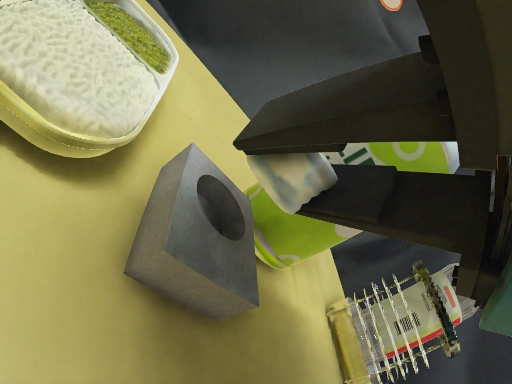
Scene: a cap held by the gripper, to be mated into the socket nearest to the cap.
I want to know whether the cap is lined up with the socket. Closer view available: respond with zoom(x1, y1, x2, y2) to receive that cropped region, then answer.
zoom(160, 120, 350, 310)
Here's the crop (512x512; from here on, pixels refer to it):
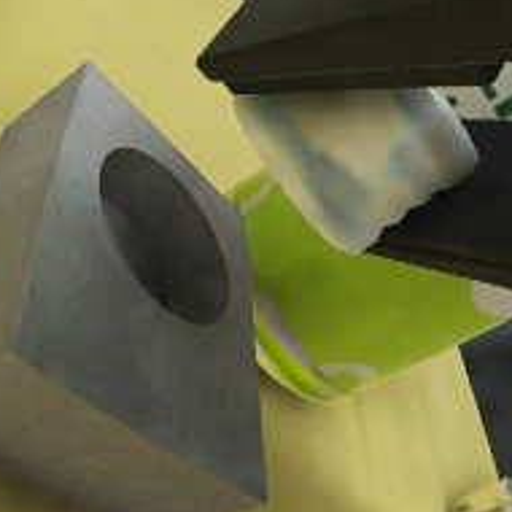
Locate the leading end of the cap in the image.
(290, 174)
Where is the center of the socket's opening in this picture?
(169, 233)
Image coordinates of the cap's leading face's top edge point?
(230, 92)
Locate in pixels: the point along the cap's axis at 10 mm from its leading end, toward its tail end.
(348, 132)
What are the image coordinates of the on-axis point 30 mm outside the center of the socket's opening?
(330, 135)
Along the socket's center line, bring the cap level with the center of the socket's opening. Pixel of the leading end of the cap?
(166, 249)
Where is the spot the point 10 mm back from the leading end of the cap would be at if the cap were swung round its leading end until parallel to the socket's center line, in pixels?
(351, 138)
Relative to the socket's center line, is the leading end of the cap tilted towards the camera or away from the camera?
towards
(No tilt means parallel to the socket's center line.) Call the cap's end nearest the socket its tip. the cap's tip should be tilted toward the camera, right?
no
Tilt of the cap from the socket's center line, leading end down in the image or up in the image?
down
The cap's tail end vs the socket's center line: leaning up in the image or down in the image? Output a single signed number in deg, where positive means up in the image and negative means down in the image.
5
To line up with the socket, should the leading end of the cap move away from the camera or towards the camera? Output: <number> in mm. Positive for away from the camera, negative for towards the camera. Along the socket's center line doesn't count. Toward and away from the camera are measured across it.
3.6
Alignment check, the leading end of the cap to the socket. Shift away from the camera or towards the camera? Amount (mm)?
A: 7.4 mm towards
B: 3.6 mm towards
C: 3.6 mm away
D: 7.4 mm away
C
